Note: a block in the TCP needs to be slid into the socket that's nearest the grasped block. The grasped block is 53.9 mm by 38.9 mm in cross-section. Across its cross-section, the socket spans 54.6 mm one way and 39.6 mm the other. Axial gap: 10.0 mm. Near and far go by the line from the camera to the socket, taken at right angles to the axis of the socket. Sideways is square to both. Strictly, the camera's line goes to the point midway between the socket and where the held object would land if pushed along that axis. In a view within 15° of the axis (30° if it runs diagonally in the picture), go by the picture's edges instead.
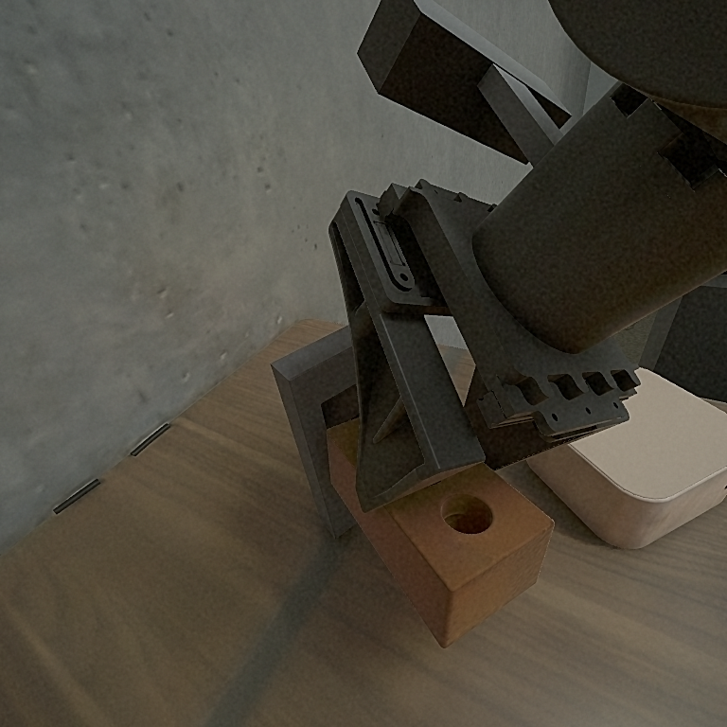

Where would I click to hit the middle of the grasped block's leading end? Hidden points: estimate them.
(369, 440)
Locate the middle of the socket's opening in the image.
(365, 406)
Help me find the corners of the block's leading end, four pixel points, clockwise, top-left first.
(325, 428), (407, 398), (406, 449), (330, 481)
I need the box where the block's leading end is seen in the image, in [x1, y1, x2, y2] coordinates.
[325, 398, 407, 481]
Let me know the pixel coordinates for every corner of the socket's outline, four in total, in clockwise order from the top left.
(320, 403), (397, 359), (401, 408), (332, 453)
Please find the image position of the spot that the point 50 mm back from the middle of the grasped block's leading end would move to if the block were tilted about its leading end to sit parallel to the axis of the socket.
(430, 494)
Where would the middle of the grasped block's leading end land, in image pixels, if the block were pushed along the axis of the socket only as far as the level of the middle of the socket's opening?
(358, 431)
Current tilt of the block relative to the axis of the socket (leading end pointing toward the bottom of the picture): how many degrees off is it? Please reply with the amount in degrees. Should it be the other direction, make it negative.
-4.7
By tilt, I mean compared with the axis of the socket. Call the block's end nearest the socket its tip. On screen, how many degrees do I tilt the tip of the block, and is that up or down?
4.7°, down
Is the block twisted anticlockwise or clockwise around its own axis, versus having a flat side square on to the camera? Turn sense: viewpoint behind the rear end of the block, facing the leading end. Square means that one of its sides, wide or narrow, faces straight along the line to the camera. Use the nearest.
Clockwise
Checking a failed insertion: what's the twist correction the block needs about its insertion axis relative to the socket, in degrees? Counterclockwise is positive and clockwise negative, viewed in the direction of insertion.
8.4°
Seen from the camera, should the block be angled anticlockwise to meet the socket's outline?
Yes
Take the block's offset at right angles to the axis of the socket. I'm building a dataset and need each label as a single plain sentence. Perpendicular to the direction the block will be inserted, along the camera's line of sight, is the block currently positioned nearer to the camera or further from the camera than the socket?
It is positioned further from the camera.
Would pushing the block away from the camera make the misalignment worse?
Yes
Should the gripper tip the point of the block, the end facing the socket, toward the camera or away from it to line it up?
Toward the camera
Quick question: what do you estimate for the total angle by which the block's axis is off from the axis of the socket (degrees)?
8.1 deg
